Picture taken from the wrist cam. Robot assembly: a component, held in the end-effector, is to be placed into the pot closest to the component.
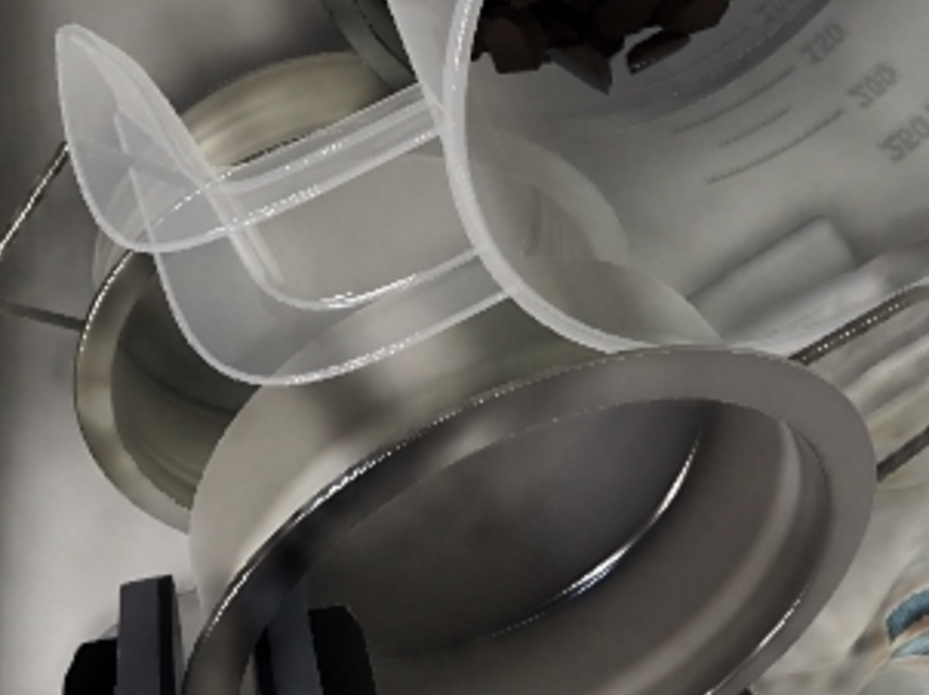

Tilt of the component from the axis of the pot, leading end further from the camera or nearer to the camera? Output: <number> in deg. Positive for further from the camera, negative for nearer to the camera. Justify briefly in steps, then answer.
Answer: Leading end at (461, 480)
30 mm back along its center line: (546, 639)
If it were straight, that would be at (530, 647)
The difference has a component of 1.3 px nearer to the camera
At about 3.78 px/mm, that's 1.3 / 3.78 = 0.3 mm
Its tail end leans asin(0.3 / 30) = 1° that way, so its leading end points further from the camera
=> +1
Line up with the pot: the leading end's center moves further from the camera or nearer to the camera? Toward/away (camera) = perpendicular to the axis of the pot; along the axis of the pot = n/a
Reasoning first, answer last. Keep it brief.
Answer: Leading end at (461, 480), pot at (366, 372)
Gap along the axis ≈ 30.5 mm
Pushed straight in, it lands at (407, 348)
Its miss has a component of 8.6 px nearer to the camera
Scale that way ≈ 4.08 px/mm
Offset = 8.6 / 4.08 = 2.1 mm
=> further
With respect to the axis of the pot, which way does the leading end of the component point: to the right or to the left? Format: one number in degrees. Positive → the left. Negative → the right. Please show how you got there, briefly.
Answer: Leading end at (461, 480)
30 mm back along its center line: (546, 639)
If it were straight, that would be at (530, 647)
The difference has a component of 18.7 px to the right
At about 7.53 px/mm, that's 18.7 / 7.53 = 2.5 mm
Its tail end leans asin(2.5 / 30) = 5° that way, so its leading end points to the left
=> +5
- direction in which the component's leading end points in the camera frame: [-0.31, -0.63, 0.72]
